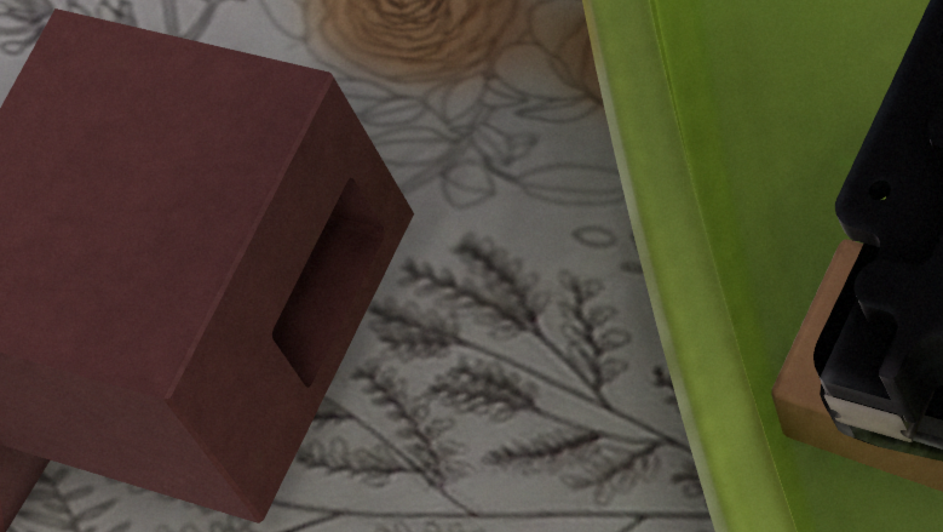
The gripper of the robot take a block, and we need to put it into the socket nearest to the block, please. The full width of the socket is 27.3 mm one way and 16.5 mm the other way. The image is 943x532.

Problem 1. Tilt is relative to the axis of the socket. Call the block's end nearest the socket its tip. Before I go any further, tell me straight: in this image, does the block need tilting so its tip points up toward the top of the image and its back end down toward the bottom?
No
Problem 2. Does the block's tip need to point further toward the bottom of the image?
Yes
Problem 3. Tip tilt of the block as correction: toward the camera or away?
As correction, the tip should be tilted 5.4° away from the camera.
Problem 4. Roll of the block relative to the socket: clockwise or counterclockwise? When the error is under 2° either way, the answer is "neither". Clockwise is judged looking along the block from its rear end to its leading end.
neither
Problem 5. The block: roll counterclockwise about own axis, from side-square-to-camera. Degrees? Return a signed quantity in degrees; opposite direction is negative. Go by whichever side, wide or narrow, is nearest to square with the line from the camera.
-21.8
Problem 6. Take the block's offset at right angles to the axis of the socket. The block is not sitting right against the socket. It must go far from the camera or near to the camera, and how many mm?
Near to the camera, by 6 mm.
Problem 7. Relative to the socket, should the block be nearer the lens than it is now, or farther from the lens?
Nearer
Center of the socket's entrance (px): [329, 282]
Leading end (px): [810, 336]
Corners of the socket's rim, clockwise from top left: [350, 174], [386, 232], [308, 390], [270, 335]
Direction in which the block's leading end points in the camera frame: [-0.88, -0.31, 0.36]
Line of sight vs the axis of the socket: 61.5°
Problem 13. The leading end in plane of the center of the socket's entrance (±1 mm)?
No
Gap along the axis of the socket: 71 mm
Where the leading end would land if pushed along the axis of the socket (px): [365, 223]
